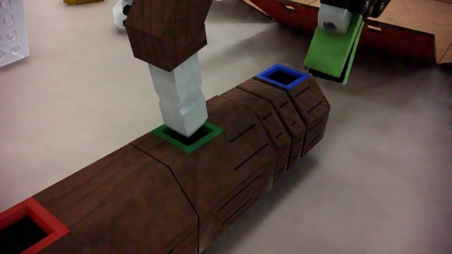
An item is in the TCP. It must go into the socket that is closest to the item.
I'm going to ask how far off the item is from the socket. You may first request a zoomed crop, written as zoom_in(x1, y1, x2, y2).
zoom_in(70, 20, 260, 210)
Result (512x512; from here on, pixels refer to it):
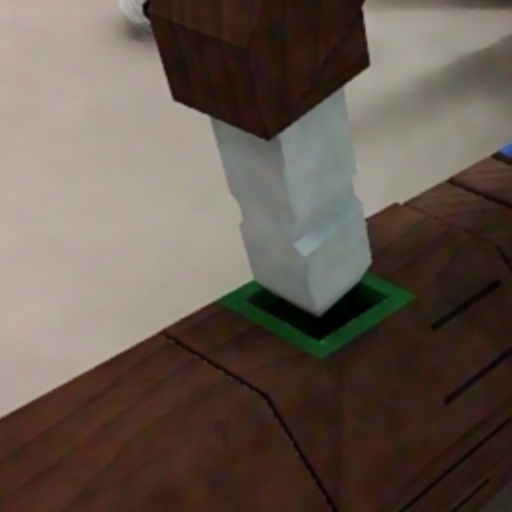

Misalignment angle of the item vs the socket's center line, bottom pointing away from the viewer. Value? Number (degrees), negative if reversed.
10.1

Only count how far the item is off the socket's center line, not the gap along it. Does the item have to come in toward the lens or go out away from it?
out

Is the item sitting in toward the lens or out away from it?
in

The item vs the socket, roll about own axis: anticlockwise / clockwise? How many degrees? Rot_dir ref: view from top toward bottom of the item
0.7° anticlockwise

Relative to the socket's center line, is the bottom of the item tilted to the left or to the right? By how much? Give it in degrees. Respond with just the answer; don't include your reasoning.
8.6° right
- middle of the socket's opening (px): [317, 298]
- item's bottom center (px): [316, 287]
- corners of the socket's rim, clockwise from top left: [248, 299], [315, 262], [385, 297], [319, 338]
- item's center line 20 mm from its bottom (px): [292, 176]
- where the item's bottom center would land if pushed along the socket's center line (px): [316, 317]
